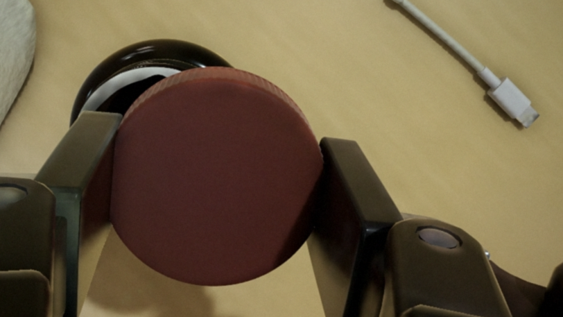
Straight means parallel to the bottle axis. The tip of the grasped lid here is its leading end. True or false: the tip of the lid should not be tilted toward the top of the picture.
True
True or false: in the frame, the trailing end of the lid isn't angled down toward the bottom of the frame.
False
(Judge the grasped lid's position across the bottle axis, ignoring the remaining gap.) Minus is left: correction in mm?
-12.3 mm
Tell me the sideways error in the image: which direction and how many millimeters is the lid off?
Right, 12.3 mm
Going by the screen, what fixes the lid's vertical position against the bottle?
Bring it higher
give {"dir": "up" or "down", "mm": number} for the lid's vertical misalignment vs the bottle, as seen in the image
{"dir": "down", "mm": 2.4}
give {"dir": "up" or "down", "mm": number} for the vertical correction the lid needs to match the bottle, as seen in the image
{"dir": "up", "mm": 2.4}
